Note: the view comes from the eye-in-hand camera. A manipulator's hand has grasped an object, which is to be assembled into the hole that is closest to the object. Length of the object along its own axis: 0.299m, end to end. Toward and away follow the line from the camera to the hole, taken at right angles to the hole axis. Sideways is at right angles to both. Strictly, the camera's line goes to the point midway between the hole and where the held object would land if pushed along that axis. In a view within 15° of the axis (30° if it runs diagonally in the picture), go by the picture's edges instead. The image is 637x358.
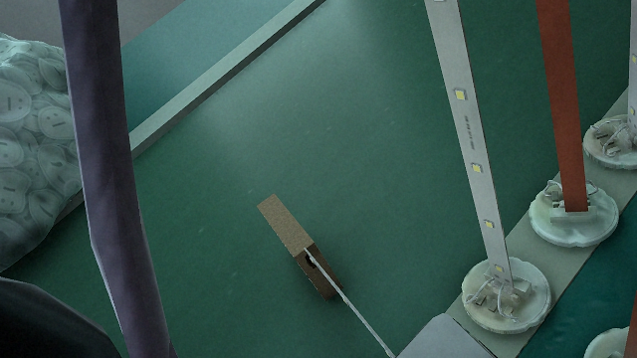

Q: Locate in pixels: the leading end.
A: (307, 252)
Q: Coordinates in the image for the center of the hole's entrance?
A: (310, 261)
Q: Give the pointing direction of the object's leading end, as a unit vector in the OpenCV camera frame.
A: [-0.46, -0.47, 0.75]
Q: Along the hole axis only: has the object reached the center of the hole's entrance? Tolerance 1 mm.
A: yes
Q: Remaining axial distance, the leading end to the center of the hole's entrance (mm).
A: 0 mm
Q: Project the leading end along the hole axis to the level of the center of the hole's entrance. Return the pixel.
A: (307, 252)
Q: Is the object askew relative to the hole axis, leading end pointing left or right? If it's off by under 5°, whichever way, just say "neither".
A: neither
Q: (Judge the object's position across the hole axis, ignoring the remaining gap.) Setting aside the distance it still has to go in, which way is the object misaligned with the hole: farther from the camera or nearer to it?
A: Nearer
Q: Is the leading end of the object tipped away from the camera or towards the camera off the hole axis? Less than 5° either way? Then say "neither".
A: neither
